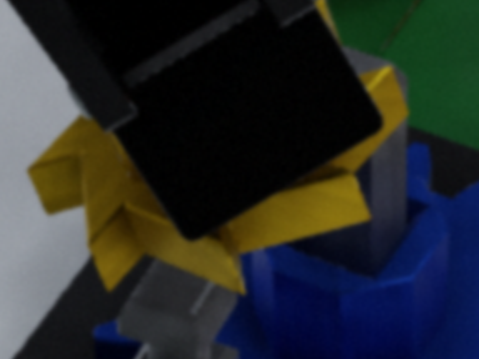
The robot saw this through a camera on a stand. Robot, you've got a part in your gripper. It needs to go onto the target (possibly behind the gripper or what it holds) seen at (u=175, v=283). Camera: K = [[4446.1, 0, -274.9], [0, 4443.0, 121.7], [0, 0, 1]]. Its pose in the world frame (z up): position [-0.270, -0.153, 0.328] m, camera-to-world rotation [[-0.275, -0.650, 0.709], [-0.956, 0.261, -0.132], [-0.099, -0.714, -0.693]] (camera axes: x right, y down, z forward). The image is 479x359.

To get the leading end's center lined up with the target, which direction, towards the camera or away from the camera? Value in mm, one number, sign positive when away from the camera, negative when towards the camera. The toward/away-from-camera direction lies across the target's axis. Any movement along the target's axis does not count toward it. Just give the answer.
0.6
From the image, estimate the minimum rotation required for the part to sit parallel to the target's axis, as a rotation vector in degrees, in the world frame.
[14, -7, 0]
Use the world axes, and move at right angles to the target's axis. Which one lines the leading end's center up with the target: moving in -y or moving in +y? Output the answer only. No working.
+y
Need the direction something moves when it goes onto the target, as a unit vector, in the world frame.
[0.00, 0.00, -1.00]
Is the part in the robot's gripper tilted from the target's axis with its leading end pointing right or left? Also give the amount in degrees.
Right, 15 degrees
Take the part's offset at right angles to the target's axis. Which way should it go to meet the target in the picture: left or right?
Left
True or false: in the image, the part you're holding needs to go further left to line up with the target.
True
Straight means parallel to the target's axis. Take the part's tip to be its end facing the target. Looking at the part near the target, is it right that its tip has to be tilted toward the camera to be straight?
No
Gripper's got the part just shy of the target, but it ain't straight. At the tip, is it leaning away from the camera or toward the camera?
Toward
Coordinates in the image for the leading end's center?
[227, 167]
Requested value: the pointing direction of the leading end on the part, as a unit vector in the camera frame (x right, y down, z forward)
[0.36, 0.70, 0.62]
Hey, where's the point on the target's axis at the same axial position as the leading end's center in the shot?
[171, 164]
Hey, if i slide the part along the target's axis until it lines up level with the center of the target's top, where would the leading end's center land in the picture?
[230, 285]
